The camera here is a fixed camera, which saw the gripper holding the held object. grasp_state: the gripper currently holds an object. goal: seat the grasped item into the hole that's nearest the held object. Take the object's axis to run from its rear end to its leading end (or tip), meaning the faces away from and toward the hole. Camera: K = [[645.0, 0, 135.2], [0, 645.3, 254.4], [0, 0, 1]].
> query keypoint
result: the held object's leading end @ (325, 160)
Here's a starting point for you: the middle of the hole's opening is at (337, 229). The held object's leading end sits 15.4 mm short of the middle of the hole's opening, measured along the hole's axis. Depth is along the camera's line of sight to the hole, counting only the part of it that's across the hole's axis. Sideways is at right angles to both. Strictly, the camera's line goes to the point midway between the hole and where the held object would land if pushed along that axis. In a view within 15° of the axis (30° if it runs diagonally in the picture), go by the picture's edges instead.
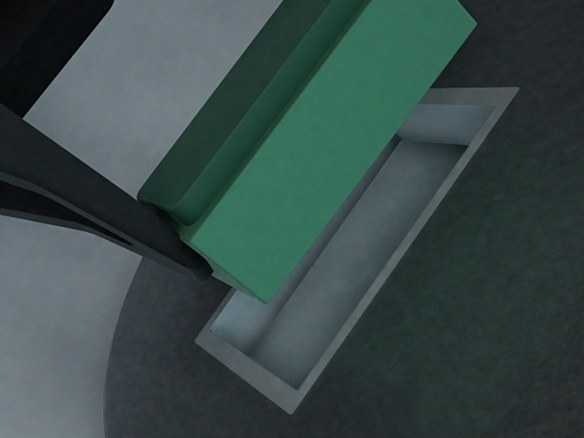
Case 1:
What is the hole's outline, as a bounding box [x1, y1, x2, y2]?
[208, 103, 497, 391]
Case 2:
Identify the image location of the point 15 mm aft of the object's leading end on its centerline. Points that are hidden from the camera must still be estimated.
(274, 112)
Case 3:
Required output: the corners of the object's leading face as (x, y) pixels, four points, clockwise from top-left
(371, 47), (478, 23), (267, 305), (202, 271)
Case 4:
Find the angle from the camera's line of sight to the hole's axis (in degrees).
53
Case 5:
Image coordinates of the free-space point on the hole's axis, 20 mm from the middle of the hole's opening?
(280, 174)
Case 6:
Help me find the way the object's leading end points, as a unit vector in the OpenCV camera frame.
[0.75, 0.58, 0.31]
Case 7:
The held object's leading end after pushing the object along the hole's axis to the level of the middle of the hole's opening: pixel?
(368, 204)
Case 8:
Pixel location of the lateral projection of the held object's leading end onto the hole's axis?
(293, 187)
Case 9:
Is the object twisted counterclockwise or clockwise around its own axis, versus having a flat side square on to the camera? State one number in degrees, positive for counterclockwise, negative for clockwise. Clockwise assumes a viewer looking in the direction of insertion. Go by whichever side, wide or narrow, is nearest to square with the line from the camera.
19
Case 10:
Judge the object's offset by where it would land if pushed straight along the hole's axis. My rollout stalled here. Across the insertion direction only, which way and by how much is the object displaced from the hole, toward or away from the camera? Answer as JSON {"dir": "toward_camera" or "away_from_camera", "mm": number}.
{"dir": "toward_camera", "mm": 1.0}
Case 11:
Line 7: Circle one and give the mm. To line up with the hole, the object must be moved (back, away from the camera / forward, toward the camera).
Back, away from the camera, 1.0 mm
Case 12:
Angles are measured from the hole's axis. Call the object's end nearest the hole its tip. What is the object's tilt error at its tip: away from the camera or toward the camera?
The tip is off by 7° toward the camera.
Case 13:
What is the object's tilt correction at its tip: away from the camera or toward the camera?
The tip needs 7° away from the camera.
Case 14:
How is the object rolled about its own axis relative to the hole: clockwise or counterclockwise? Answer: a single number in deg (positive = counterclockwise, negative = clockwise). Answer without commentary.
-1
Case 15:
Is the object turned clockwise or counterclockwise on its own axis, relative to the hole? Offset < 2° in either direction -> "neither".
neither
